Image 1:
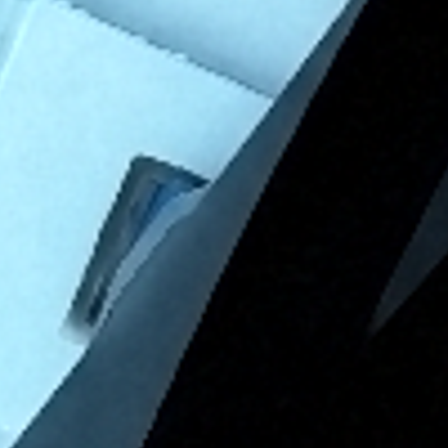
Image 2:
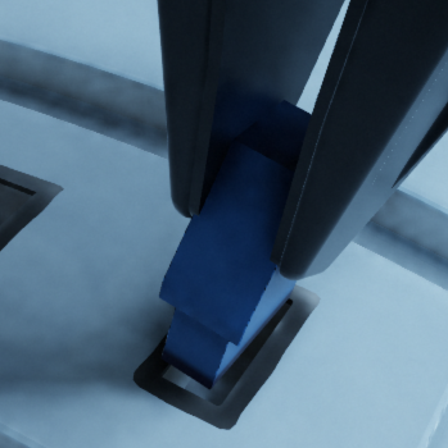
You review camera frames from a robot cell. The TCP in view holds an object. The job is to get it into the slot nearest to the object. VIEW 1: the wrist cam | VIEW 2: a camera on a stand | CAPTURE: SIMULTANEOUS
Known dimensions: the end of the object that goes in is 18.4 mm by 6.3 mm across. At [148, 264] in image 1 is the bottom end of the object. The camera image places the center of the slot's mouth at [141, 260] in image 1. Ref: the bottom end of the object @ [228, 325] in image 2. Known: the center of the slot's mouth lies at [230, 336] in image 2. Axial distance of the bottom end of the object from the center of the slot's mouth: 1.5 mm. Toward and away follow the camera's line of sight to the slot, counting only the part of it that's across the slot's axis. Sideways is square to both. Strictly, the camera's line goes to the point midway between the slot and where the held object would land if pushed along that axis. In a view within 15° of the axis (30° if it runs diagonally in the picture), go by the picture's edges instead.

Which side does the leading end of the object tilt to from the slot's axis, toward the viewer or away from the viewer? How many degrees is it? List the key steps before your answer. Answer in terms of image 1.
If it were straight, the object would be seen about 21° from end-on
It's seen about 17° from end-on
Its back end leans 21 - 17 = 4° toward the viewer, so its leading end points away from the viewer
Final answer: 4 deg away

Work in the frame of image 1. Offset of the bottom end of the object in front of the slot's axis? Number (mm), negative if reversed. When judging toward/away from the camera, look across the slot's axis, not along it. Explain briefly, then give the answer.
Image 1: leading end at [148, 264], slot at [141, 260]
Image 2: leading end at [228, 325], slot at [230, 336]
Let g be the gap along the axis, d the offset away from image 1's camera, and s the offset downward in image 1
s ≈ 0.0 mm
In image 1 it looks 1.0 mm out along the axis: 0.36 g + 0.93 d = 1.0
In image 2 it looks 1.1 mm out along the axis: 0.67 g + 0.31 d + 0.67 s = 1.1
Solving: g = 1.4 mm, d = 0.5 mm
Final answer: -0.5

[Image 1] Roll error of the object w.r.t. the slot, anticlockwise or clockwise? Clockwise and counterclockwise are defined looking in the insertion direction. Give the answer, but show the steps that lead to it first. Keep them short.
Across its leading end, its midline runs from [115, 332] to [181, 195]
Matched to the slot, that would run from [118, 333] to [177, 194]
So it's rolled about 3° clockwise
Final answer: Clockwise
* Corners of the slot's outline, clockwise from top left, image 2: [239, 273], [295, 301], [219, 408], [158, 376]
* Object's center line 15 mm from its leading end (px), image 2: [264, 229]
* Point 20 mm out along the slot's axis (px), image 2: [260, 200]
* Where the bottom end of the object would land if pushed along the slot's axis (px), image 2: [226, 334]
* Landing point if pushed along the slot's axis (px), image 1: [144, 262]
